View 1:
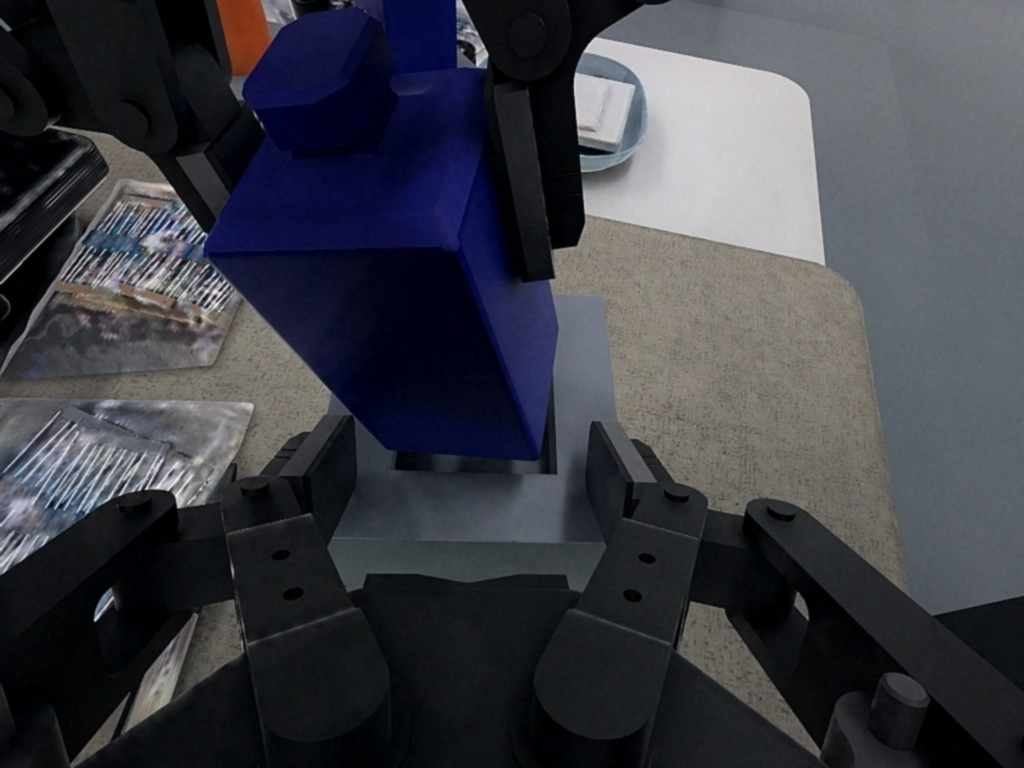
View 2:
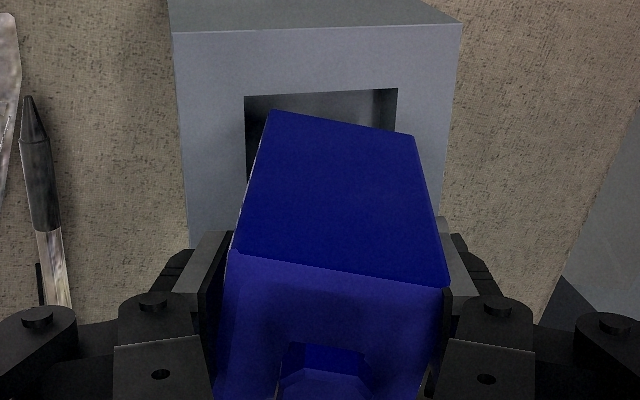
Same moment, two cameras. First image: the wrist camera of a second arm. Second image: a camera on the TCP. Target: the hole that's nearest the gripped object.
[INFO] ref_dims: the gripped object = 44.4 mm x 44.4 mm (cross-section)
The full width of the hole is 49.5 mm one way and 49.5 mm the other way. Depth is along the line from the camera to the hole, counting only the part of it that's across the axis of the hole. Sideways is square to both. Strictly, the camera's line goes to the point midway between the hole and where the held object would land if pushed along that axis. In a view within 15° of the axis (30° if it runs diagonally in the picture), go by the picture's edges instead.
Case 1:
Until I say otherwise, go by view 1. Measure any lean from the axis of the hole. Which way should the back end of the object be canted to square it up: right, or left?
It should be canted right.

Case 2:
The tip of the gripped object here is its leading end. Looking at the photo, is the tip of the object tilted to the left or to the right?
To the right.

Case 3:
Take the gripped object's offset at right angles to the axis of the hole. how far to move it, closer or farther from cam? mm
farther, 2.5 mm

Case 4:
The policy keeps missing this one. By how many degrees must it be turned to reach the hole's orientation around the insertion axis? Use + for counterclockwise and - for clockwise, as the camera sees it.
9°

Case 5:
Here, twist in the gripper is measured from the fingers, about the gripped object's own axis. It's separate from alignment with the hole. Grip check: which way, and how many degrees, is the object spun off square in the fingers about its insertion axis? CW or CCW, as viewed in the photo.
CW 11°

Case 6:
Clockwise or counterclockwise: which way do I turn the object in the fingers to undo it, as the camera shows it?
counterclockwise
